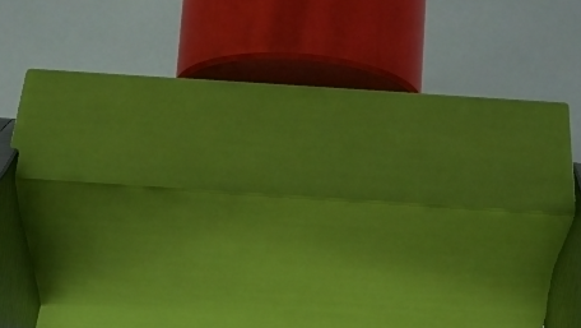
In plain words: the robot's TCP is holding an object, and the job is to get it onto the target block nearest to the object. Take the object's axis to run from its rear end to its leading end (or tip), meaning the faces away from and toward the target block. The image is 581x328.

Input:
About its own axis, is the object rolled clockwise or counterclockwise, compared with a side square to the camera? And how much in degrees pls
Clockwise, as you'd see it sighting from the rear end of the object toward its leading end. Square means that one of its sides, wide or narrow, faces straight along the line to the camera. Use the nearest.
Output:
counterclockwise, 1°

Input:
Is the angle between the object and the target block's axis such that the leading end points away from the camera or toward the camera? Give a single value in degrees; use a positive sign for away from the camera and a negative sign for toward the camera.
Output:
23

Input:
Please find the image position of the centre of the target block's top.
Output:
[297, 99]

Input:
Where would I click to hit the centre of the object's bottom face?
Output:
[294, 170]

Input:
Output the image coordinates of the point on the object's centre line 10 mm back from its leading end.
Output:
[288, 252]

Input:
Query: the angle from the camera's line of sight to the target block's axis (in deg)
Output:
72°

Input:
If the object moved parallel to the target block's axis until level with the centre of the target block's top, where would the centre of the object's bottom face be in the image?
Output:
[299, 100]

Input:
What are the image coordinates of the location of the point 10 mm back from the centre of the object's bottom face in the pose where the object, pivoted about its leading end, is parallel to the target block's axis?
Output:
[287, 269]

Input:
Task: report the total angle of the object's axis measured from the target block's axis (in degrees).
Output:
23°
